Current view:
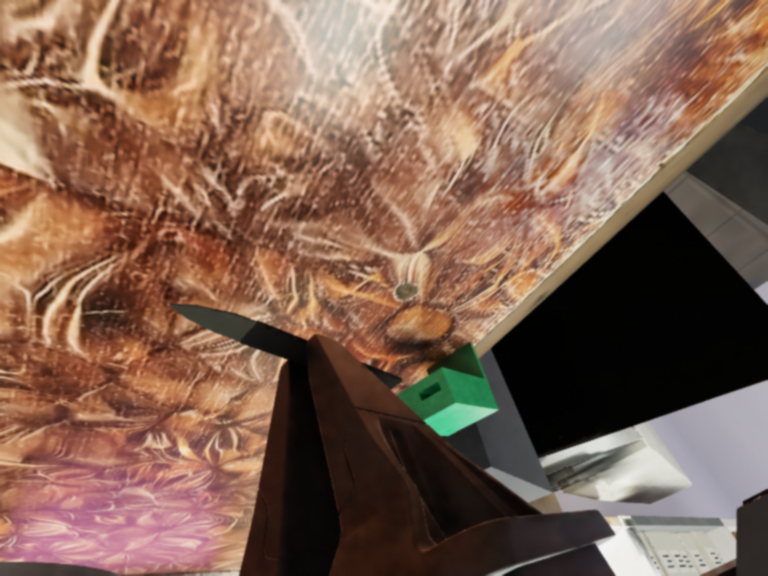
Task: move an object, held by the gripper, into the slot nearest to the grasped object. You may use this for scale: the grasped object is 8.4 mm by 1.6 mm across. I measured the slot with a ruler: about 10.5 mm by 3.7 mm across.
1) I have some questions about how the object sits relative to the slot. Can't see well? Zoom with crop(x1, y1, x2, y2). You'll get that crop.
crop(350, 330, 470, 450)
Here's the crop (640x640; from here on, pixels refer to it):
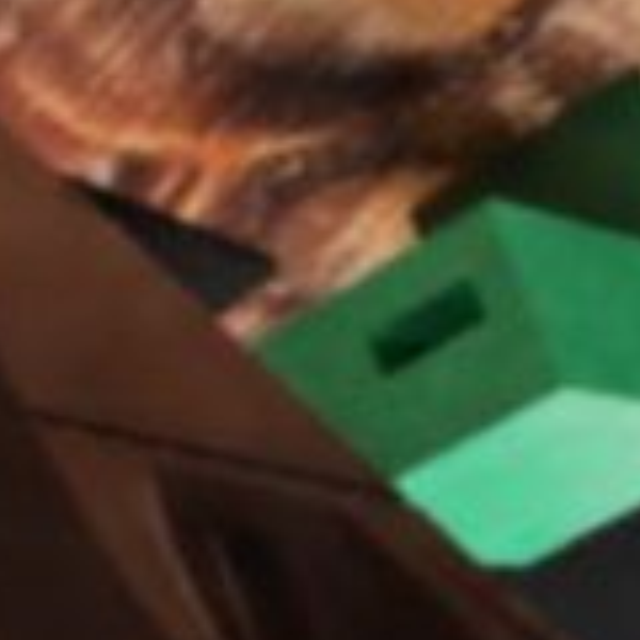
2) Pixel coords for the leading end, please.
[234, 298]
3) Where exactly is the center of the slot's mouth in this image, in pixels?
[425, 327]
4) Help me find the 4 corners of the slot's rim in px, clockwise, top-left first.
[366, 336], [470, 274], [487, 318], [381, 380]
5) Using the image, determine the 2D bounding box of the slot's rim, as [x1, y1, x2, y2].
[366, 274, 487, 380]
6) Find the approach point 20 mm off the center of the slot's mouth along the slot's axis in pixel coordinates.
[267, 298]
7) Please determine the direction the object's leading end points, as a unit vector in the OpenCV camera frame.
[0.65, 0.40, 0.64]
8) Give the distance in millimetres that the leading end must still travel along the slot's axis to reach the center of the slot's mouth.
25 mm
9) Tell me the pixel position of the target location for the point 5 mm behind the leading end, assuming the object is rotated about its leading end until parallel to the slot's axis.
[187, 289]
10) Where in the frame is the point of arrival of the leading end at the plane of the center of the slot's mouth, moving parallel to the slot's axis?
[441, 335]
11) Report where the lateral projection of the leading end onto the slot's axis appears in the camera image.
[218, 289]
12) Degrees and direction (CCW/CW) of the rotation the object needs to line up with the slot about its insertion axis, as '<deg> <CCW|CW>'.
8 CW
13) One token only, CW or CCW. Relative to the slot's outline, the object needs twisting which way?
CW
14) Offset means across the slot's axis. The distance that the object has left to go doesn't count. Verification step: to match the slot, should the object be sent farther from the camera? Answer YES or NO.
YES
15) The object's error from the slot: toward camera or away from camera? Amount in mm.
Toward camera, 2 mm.
